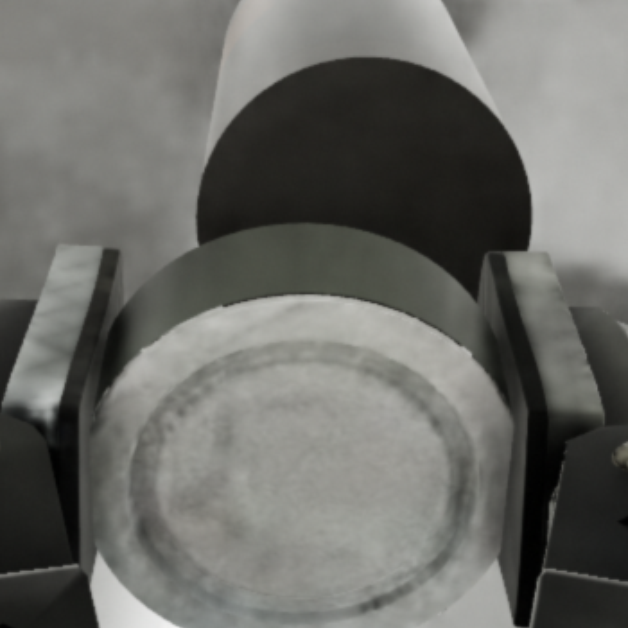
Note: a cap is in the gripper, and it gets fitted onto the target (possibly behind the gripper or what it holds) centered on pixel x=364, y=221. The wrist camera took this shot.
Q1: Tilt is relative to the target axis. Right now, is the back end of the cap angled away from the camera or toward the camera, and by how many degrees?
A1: Away from the camera, 12 degrees
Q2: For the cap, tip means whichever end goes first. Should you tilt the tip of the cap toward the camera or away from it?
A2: away
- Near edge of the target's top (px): [351, 55]
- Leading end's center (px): [300, 402]
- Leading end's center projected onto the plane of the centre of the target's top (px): [296, 270]
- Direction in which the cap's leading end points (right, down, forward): [-0.04, -0.42, 0.91]
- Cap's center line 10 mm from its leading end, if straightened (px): [301, 448]
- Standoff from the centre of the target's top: 38 mm
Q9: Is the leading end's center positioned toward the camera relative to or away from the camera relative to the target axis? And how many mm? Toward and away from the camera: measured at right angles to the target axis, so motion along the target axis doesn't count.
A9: Away, 5 mm
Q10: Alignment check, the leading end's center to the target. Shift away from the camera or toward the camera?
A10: Toward
